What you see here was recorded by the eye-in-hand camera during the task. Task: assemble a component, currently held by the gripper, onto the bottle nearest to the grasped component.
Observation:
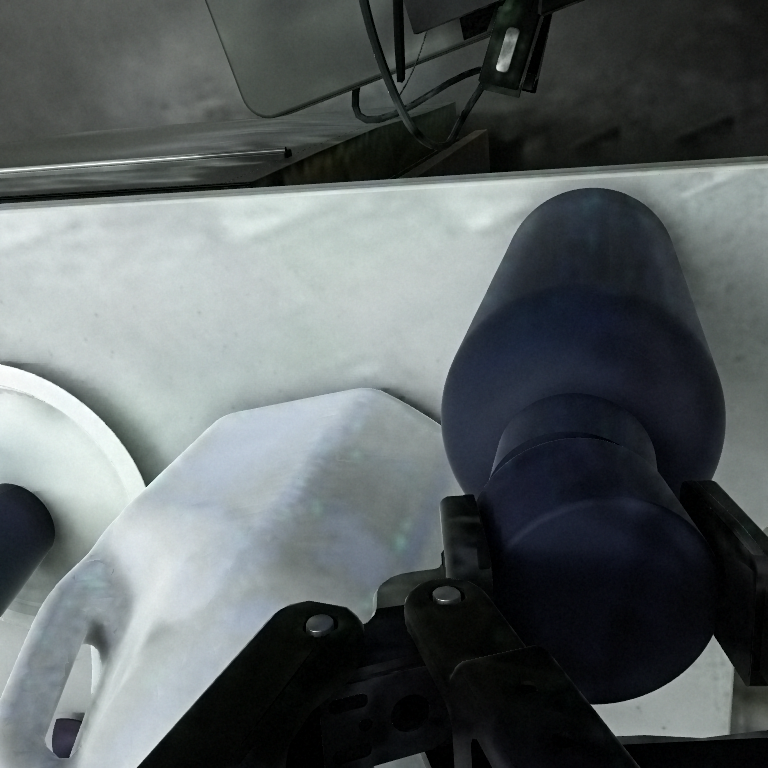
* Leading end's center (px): (571, 531)
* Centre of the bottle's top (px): (571, 510)
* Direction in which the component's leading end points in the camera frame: [0.01, -0.32, 0.95]
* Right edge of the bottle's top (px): (662, 519)
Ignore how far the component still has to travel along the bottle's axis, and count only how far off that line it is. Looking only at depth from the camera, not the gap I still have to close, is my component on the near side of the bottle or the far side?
It's on the far side.
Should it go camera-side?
Yes.
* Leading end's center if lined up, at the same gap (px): (570, 523)
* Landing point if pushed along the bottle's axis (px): (572, 517)
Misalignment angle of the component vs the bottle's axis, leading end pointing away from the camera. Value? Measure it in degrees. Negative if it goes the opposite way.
2.6
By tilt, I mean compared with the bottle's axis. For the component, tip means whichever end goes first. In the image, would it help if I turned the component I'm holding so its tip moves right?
Yes
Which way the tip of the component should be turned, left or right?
It should be turned to the right.
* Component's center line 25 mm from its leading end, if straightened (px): (566, 603)
